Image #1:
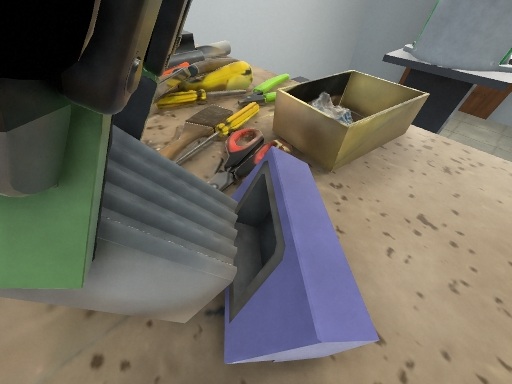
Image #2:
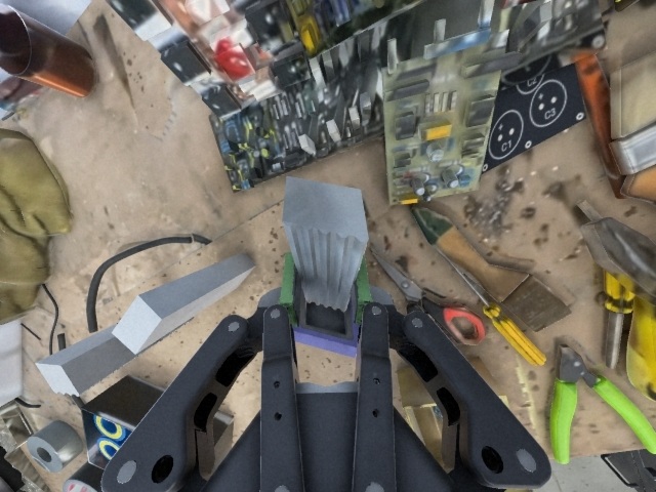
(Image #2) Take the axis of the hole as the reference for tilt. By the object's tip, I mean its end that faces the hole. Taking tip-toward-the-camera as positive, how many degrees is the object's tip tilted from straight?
-14 degrees
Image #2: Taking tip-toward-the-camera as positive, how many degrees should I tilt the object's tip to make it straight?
14 degrees
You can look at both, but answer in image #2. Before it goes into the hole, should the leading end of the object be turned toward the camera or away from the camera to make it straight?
toward
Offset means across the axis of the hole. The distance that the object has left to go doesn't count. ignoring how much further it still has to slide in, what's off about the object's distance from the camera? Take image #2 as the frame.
it's too far
